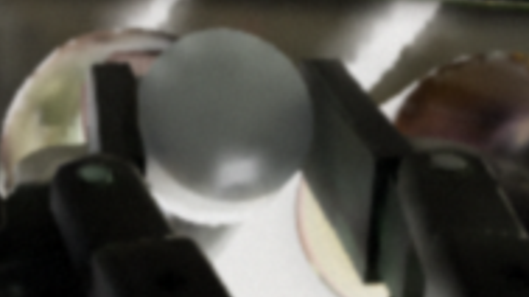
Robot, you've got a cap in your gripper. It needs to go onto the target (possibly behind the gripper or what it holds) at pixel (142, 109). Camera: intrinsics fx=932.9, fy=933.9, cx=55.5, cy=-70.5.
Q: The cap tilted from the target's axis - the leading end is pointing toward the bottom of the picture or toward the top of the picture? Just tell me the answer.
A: down
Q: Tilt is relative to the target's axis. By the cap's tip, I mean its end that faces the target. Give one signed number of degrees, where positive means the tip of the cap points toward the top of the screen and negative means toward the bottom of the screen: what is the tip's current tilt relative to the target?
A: -4
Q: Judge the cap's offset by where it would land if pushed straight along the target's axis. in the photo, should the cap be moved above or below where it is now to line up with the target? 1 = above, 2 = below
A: 1
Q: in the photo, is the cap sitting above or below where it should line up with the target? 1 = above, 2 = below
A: 2
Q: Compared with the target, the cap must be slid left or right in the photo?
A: Left
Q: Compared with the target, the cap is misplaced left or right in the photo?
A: Right
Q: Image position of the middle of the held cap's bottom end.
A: (209, 138)
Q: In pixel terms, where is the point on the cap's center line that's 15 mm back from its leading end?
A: (223, 118)
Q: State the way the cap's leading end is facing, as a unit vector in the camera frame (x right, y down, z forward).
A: [-0.02, 0.43, 0.90]
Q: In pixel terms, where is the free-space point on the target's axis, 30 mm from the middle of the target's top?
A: (152, 76)
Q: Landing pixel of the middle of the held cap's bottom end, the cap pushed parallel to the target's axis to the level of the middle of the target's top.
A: (204, 144)
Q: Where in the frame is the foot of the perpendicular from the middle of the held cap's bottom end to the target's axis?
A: (144, 102)
